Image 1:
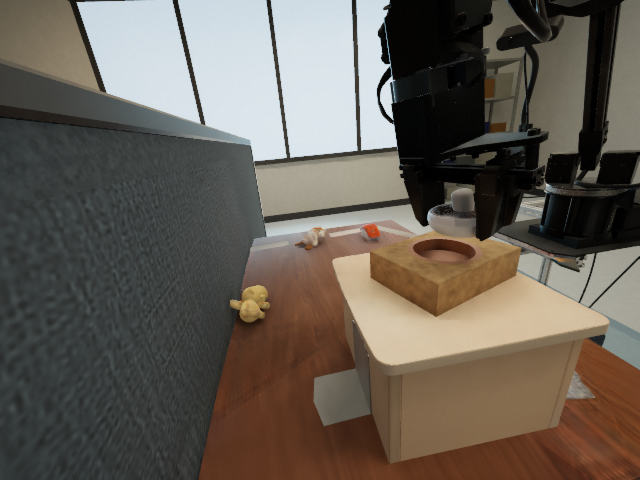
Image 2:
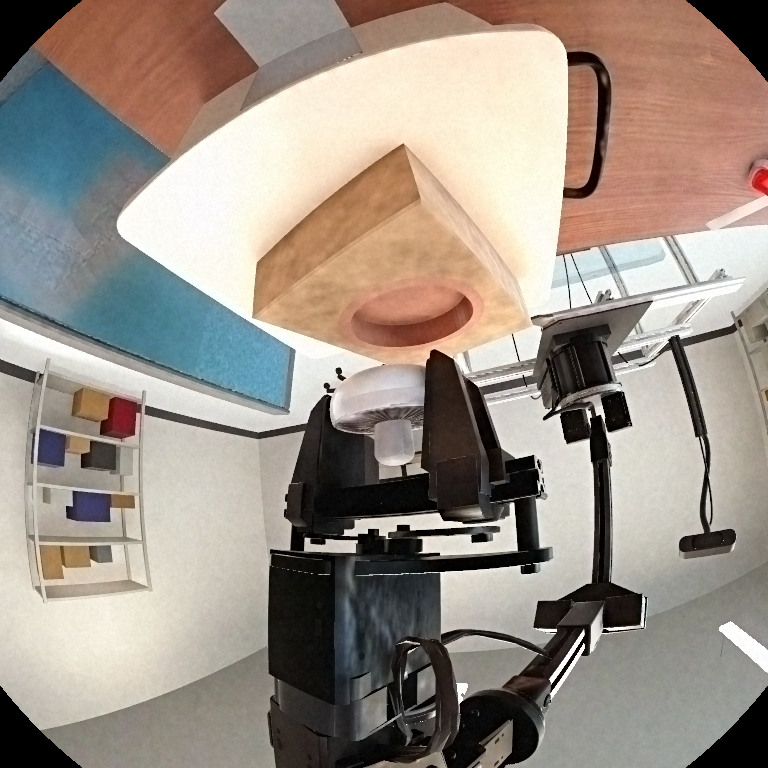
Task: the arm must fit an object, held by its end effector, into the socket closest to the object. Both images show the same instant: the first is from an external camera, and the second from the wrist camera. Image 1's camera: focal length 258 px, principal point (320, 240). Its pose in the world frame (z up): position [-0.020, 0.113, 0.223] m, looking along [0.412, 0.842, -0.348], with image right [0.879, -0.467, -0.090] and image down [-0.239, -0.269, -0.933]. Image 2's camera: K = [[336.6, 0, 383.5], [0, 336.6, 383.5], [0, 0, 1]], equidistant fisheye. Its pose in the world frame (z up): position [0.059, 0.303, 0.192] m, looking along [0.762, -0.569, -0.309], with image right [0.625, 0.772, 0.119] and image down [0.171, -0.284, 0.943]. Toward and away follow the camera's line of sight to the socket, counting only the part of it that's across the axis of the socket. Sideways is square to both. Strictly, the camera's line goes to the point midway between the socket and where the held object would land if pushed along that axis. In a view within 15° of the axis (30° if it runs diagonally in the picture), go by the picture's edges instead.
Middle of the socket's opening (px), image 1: (443, 249)
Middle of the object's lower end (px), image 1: (460, 231)
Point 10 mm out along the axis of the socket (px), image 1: (444, 238)
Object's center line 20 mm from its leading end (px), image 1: (462, 206)
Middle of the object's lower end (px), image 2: (389, 378)
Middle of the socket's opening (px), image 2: (412, 320)
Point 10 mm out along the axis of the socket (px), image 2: (416, 344)
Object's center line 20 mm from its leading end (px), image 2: (396, 429)
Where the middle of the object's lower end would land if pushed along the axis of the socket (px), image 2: (383, 333)
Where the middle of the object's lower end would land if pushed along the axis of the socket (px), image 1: (457, 254)

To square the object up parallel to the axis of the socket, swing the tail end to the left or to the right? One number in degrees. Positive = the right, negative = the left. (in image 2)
0

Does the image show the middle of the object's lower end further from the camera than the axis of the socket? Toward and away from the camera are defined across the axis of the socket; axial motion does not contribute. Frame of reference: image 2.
Yes

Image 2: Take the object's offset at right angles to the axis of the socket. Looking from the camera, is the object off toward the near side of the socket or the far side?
Far side

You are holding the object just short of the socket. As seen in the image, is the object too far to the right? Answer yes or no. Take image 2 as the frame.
No

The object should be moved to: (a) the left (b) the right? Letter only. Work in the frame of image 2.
b

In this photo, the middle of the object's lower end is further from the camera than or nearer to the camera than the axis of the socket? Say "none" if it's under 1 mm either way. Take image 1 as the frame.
Nearer

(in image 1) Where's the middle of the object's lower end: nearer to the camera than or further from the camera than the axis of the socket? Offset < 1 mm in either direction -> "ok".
Nearer

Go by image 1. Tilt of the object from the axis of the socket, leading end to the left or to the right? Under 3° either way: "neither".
neither

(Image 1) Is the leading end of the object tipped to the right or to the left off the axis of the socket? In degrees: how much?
1° right
